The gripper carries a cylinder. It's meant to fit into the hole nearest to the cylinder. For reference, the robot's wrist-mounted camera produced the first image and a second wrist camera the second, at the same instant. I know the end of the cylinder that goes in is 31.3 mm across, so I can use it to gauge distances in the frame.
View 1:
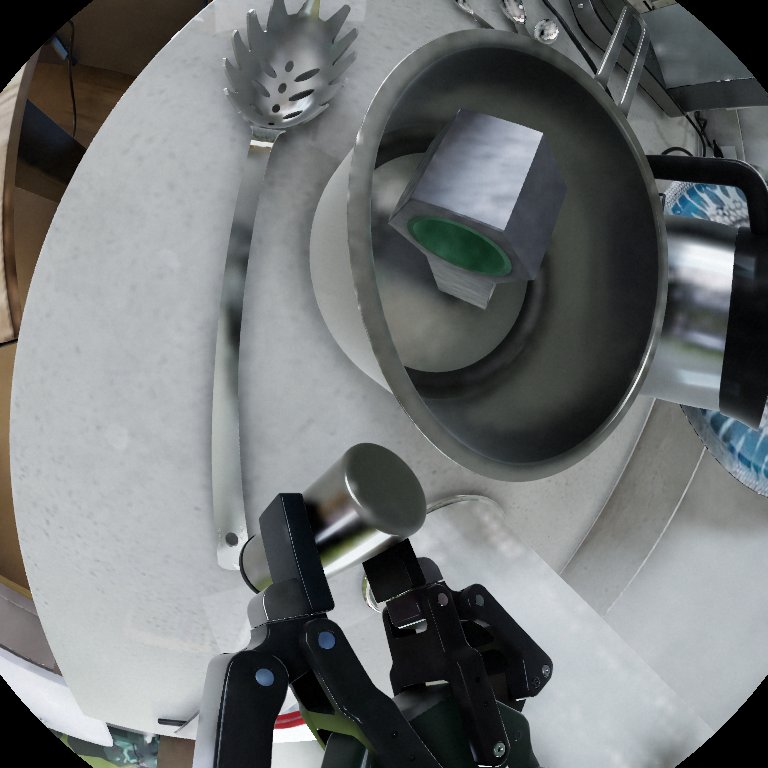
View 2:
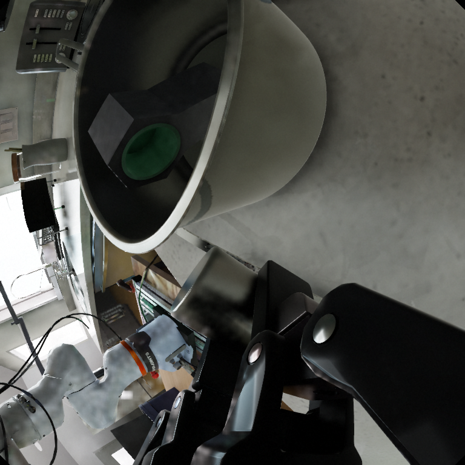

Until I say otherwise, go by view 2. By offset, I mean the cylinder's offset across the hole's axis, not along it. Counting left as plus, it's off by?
22.5 mm
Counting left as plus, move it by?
-22.5 mm
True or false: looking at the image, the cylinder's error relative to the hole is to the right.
False
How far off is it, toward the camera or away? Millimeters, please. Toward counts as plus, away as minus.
+16.6 mm
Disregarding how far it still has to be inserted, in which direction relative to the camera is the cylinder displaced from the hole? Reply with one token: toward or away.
toward
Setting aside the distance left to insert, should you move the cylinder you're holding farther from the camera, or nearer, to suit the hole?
Farther
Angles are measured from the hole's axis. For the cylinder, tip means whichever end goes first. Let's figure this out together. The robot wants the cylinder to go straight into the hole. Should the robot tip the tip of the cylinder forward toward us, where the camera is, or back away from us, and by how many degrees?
Back away from us, 23 degrees.
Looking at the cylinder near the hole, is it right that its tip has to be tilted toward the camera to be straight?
No
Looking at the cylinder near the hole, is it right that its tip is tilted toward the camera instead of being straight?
Yes
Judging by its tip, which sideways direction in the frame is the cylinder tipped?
Left
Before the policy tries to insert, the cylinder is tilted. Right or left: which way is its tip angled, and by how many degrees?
Left, 15 degrees
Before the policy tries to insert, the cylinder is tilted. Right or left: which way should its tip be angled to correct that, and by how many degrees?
Right, 15 degrees
